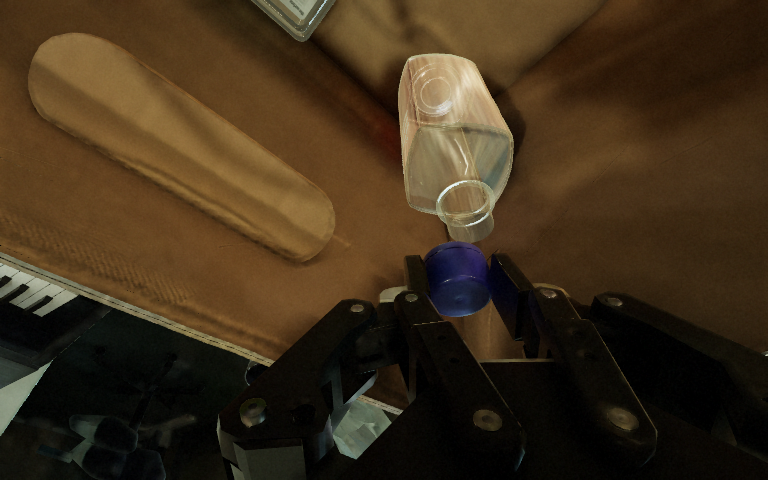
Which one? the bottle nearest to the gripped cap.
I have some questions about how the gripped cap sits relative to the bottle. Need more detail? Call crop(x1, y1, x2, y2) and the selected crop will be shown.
crop(390, 190, 530, 330)
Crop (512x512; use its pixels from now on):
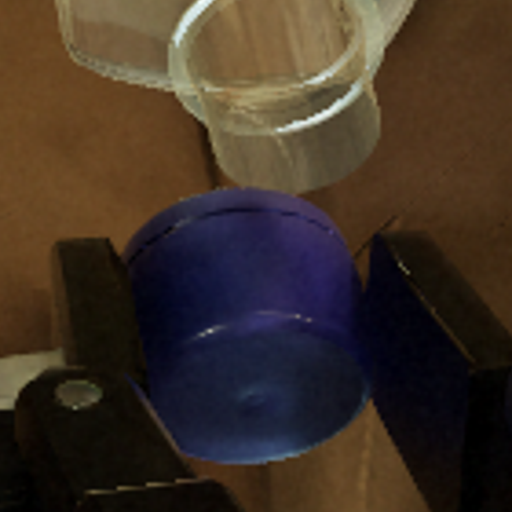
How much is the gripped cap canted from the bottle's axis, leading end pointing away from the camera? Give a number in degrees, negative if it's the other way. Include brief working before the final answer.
If it were straight, the gripped cap would be seen about 48° from end-on
It's seen about 48° from end-on
Its back end leans 48 - 48 = 0°
Answer: 0
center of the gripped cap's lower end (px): (230,266)
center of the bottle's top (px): (297,137)
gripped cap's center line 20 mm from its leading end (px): (253,388)
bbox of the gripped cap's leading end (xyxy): [116, 183, 346, 340]
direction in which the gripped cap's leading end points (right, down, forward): [-0.01, -0.69, 0.73]
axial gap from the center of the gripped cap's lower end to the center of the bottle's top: 21.2 mm
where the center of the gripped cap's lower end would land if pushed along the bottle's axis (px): (208,156)
